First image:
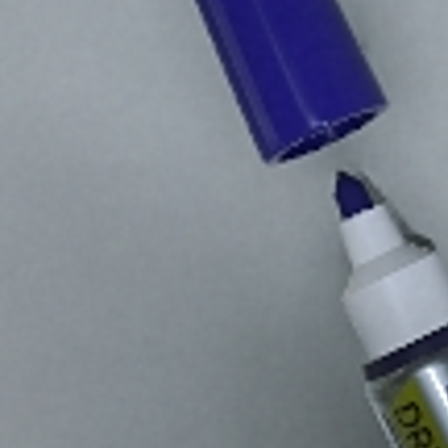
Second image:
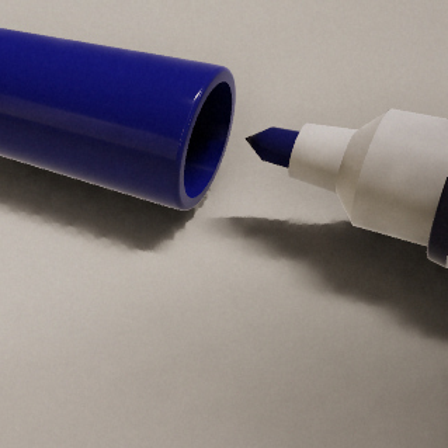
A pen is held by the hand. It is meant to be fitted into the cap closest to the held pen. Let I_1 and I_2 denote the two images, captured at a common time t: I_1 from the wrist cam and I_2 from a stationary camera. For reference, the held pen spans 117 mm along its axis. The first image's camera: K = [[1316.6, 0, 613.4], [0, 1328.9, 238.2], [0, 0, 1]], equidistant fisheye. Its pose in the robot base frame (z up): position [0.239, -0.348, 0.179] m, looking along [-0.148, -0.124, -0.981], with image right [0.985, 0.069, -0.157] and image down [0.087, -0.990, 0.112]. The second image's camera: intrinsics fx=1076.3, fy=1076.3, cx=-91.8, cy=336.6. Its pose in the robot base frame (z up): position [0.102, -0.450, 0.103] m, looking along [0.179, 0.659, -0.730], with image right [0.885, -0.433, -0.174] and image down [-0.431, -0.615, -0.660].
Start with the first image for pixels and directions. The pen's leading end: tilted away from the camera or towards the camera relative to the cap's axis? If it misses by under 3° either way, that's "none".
none

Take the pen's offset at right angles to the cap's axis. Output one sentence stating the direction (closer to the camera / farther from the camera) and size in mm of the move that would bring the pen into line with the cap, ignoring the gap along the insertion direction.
Move it 2 mm farther from the camera.

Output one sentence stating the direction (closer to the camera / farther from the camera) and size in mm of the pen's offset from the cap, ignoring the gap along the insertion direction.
The pen is 2 mm closer to the camera.

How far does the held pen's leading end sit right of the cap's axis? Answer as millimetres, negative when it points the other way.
-1

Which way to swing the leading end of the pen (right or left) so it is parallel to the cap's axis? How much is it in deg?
0°
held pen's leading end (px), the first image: (338, 168)
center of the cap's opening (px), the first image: (327, 136)
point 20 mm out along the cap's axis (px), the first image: (390, 269)
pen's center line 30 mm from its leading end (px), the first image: (434, 370)
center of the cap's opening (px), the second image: (208, 140)
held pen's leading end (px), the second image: (244, 138)
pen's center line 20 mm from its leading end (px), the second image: (407, 176)
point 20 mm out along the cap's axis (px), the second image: (364, 177)
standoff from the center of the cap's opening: 5 mm
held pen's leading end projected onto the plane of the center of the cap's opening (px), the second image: (209, 130)
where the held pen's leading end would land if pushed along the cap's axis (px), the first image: (323, 136)

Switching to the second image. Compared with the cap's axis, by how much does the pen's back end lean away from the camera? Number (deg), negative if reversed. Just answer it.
0
